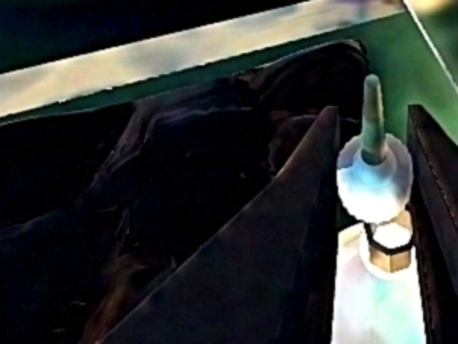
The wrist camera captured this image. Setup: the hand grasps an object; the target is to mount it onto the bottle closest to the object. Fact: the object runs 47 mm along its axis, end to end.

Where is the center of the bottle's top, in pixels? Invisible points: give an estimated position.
(392, 225)
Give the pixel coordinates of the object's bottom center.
(375, 183)
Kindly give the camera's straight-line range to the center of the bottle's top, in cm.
12.1 cm
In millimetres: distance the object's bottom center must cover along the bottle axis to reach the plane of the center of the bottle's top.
4.0 mm
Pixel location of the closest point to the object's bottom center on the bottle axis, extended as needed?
(392, 216)
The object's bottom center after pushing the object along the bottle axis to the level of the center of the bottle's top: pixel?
(375, 193)
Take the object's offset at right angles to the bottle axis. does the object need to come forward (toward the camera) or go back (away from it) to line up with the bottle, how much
forward, 7.3 mm
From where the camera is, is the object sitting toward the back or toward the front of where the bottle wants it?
back
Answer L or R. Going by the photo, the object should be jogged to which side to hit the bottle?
R
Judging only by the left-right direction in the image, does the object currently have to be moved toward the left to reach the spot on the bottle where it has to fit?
No
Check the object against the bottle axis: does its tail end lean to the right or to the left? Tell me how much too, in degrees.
0 degrees
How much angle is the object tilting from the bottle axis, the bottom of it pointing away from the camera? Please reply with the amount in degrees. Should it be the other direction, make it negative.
14
